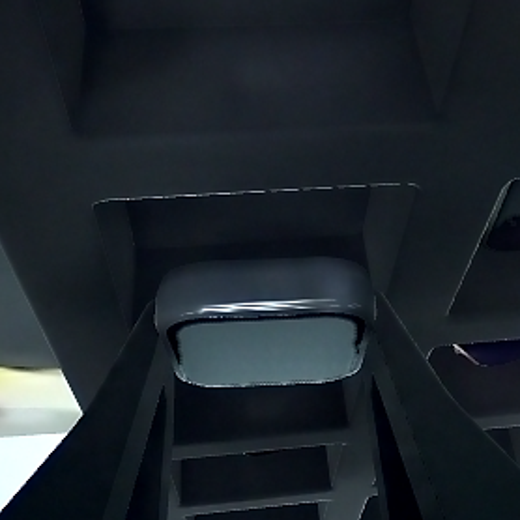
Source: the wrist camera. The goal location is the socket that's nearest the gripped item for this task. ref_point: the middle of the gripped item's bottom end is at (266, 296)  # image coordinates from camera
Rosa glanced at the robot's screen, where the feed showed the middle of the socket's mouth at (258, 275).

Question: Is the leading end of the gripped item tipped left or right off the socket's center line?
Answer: right

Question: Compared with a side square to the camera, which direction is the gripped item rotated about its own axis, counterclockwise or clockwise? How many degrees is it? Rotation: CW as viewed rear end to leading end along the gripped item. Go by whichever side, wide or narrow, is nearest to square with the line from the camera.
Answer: counterclockwise, 0.6°

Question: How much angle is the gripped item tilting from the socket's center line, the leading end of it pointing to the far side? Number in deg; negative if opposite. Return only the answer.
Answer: -6.4

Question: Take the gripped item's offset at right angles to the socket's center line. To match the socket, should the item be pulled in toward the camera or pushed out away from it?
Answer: Pushed out

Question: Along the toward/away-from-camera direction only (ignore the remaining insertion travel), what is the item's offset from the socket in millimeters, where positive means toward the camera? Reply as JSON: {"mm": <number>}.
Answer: {"mm": 13.7}

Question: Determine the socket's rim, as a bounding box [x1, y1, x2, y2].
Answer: [86, 184, 423, 346]

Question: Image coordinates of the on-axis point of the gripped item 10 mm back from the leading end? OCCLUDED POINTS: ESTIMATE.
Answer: (268, 348)

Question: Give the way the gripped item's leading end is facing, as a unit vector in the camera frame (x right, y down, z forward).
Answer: [-0.05, -0.86, 0.50]

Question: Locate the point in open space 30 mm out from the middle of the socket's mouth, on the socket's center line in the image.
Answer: (269, 414)

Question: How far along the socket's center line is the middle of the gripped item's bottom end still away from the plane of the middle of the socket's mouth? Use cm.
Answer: 1.24 cm

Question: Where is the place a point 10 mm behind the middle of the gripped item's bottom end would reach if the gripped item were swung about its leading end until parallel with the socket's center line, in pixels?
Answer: (270, 345)

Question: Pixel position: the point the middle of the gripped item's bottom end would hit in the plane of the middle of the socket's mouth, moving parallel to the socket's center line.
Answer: (261, 240)

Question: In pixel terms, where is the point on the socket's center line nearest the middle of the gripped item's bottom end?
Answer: (262, 329)

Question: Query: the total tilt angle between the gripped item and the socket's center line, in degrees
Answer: 7.2°

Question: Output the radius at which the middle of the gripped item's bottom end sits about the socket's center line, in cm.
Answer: 1.38 cm
